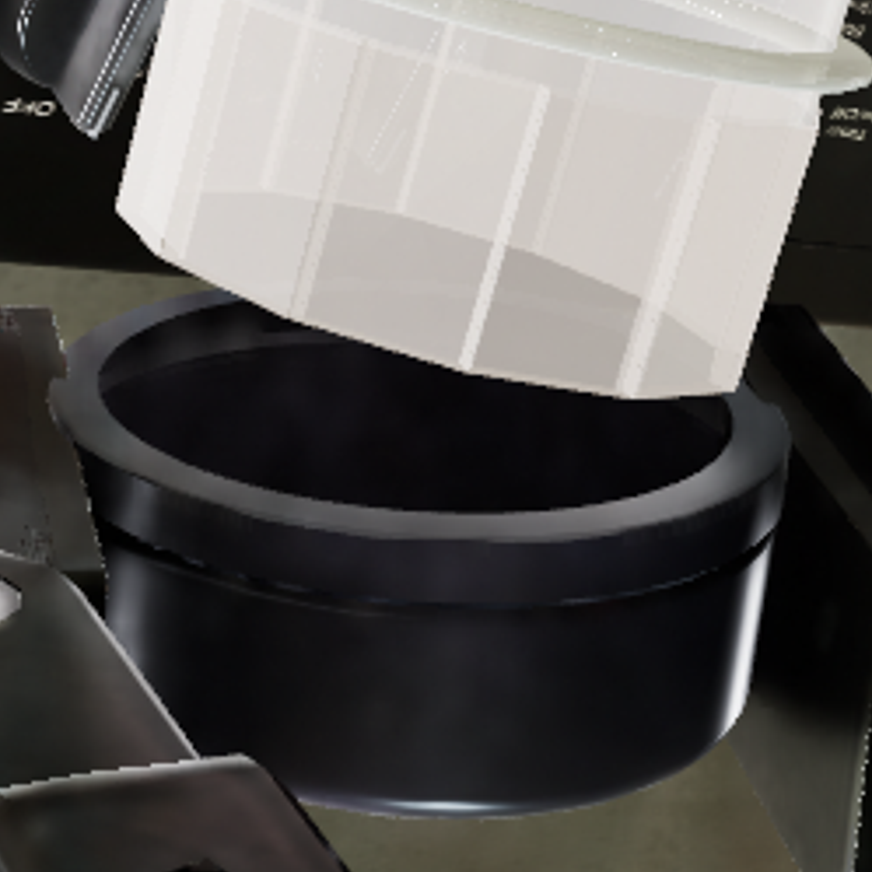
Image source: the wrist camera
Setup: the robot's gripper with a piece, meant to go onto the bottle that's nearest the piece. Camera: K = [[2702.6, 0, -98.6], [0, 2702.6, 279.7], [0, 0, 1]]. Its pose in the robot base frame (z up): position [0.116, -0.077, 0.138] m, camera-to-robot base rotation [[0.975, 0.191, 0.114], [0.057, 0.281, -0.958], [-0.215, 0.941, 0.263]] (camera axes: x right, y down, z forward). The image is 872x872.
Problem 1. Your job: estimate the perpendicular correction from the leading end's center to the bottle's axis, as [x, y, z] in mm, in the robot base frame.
[-0.8, 0.3, 0.0]
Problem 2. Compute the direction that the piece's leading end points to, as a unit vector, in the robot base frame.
[-0.22, 0.04, -0.97]
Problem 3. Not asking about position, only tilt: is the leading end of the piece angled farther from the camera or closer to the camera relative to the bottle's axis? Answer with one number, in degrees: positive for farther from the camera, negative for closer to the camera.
-6
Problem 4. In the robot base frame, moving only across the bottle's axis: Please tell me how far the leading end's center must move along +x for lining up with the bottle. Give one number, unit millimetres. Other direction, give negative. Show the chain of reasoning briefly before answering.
Move right ≈ -0.7 mm, along [0.95, 0.31, 0.00]
Move farther from the camera ≈ -0.5 mm, along [0.31, -0.95, 0.00]
x: -0.7 × 0.95 + -0.5 × 0.31 = -0.8 mm
Answer: -0.8
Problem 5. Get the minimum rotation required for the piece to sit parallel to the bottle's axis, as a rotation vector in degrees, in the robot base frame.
[-2, -13, 0]
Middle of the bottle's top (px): (427, 281)
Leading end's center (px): (410, 389)
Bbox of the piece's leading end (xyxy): [46, 274, 791, 537]
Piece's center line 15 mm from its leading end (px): (396, 628)
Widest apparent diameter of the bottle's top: 643 px
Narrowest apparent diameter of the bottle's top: 139 px
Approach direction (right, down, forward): [0.21, -0.94, -0.26]
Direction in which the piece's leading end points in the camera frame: [0.00, -0.95, -0.32]
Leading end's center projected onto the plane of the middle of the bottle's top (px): (440, 283)
